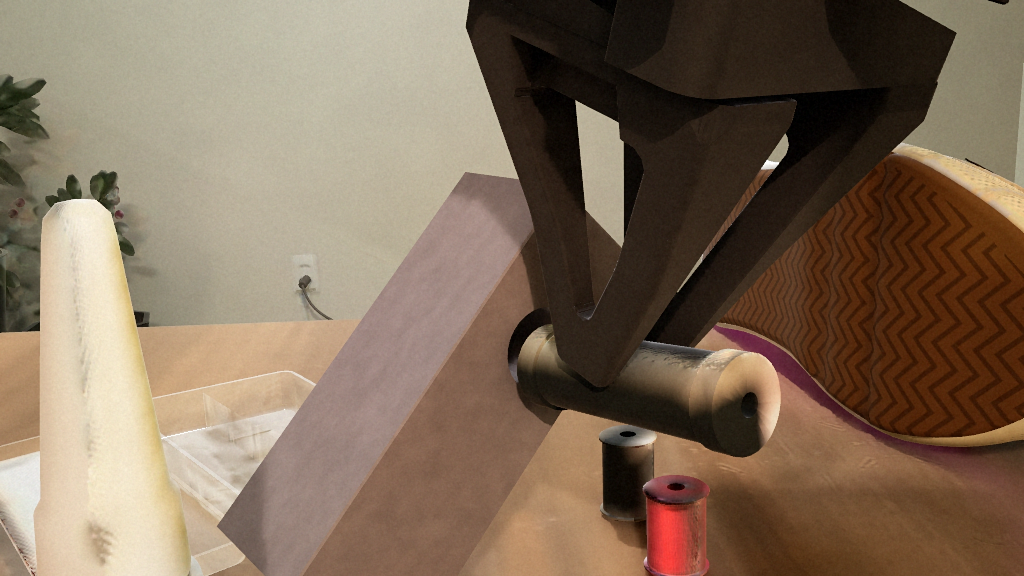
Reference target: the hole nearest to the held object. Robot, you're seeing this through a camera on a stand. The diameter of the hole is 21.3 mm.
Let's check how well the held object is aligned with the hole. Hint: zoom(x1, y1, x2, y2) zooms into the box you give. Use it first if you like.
zoom(460, 146, 890, 576)
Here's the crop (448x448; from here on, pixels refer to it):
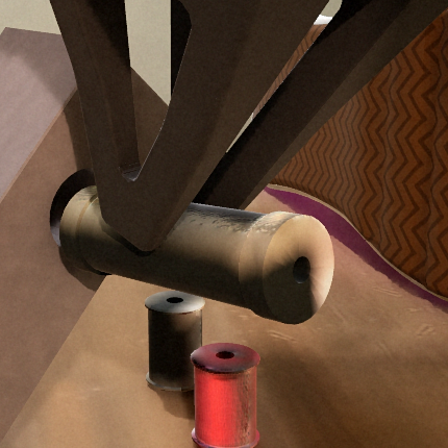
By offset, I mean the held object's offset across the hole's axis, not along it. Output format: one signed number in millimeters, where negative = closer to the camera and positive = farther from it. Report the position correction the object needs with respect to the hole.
1
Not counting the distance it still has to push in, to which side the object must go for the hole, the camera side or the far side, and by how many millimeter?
To the far side, 1 mm.
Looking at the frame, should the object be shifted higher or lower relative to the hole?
Higher
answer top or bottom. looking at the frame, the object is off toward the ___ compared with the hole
bottom
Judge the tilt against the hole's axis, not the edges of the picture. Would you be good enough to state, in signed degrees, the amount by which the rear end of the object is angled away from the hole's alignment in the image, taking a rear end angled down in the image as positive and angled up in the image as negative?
-5.7°
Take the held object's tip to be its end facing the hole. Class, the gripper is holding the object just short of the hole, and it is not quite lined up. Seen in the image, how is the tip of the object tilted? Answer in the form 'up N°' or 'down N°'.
down 5.7°
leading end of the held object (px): (92, 227)
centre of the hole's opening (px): (86, 211)
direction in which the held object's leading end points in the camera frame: [-0.60, -0.07, 0.80]
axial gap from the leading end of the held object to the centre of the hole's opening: 6 mm
